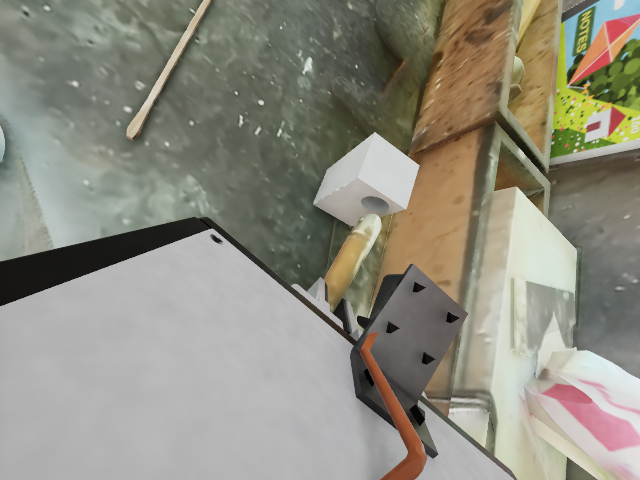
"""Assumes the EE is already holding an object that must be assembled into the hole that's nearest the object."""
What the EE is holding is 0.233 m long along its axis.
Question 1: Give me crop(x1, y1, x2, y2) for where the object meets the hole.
crop(280, 150, 450, 320)
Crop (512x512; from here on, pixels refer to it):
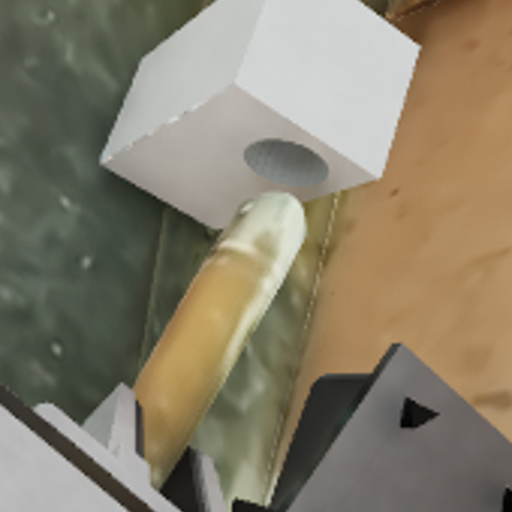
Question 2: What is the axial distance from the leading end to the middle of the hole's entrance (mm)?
11.6 mm
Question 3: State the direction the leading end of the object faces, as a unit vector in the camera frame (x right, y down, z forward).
[0.50, -0.81, 0.30]
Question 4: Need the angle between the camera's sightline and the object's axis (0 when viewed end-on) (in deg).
63°
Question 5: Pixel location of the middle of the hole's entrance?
(285, 163)
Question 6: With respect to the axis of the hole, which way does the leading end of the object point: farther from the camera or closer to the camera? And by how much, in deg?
farther, 2°
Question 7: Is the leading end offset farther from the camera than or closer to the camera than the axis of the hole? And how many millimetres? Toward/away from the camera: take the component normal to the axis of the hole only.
closer, 1.4 mm
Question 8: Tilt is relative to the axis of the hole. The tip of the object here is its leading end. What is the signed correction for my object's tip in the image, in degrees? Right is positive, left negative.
-10°
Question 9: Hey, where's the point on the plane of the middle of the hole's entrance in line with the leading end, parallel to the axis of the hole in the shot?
(295, 164)
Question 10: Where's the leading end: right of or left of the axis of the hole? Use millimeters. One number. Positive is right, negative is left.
+2.6
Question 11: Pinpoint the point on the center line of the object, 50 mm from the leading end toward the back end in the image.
(190, 366)
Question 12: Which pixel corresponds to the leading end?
(282, 202)
